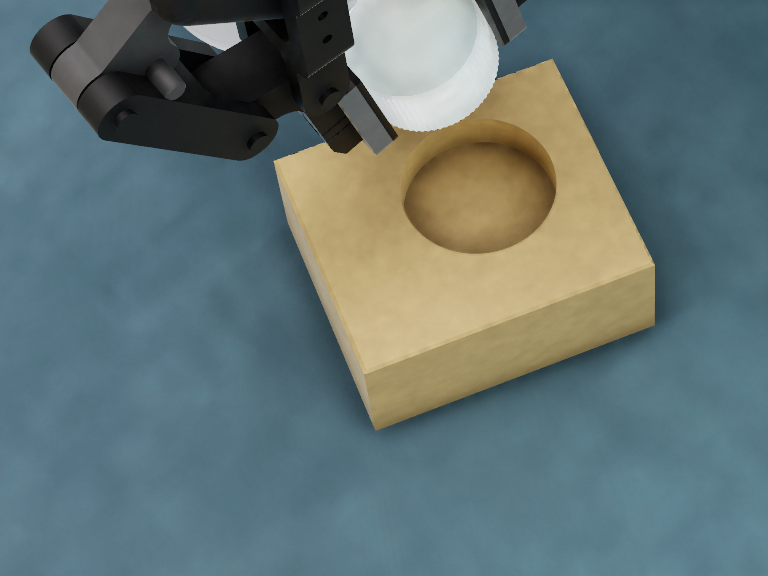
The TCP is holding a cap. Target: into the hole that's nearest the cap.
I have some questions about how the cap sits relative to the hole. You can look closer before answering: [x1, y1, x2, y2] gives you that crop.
[210, 0, 630, 420]
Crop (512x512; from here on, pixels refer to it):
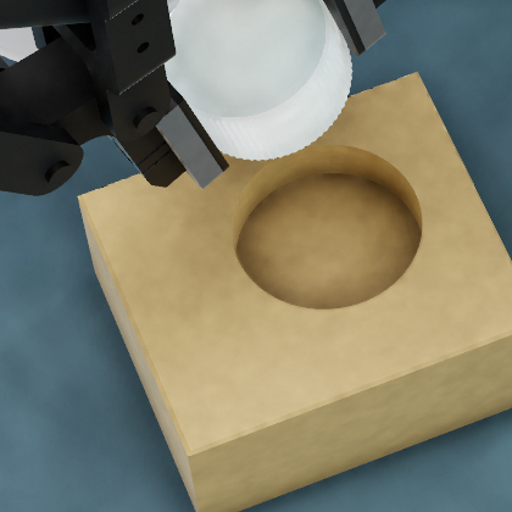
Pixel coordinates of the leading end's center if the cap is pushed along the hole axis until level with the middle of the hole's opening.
(278, 168)
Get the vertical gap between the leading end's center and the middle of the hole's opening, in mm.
31.3 mm
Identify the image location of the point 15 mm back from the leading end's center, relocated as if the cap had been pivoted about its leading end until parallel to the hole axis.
(262, 36)
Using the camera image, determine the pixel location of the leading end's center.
(267, 81)
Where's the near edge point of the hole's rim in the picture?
(336, 308)
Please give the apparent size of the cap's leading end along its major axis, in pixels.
176 px
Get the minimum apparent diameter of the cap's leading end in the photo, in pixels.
152 px
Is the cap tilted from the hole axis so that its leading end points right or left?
right
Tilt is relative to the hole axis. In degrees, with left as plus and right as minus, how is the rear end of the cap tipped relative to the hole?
+11.2°
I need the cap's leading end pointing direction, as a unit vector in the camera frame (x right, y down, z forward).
[0.27, 0.35, 0.90]
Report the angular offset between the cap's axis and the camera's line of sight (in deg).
29.7 deg
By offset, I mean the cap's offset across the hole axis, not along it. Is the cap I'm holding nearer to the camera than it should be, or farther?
It's farther than it should be.
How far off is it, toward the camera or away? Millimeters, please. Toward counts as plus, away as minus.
-14.1 mm
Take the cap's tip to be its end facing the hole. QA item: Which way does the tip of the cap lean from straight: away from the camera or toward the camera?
The tip leans 5.8° away from the camera.
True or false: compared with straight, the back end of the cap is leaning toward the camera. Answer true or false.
true
